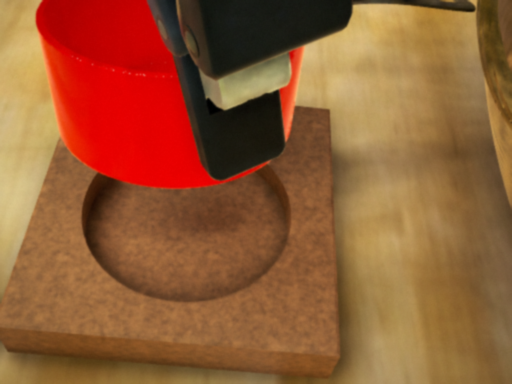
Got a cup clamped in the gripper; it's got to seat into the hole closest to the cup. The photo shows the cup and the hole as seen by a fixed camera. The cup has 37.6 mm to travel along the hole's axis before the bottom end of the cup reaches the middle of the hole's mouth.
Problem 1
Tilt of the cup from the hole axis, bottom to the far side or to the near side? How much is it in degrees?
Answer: near side, 12 degrees
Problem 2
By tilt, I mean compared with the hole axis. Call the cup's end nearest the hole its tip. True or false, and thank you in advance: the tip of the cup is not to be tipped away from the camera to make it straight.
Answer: False
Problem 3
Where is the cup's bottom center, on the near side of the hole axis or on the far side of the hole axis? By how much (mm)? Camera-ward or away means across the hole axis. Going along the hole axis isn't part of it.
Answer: far side, 6.9 mm
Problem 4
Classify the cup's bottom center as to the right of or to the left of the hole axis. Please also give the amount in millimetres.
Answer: left, 3.8 mm
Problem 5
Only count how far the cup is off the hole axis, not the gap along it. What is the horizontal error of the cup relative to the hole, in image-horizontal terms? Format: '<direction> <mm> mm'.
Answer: left 3.8 mm
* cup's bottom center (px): [177, 119]
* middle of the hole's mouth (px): [188, 208]
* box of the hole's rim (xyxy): [81, 133, 291, 301]
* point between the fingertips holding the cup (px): [194, 105]
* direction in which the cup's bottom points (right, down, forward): [-0.08, 0.76, 0.64]
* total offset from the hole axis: 7.8 mm
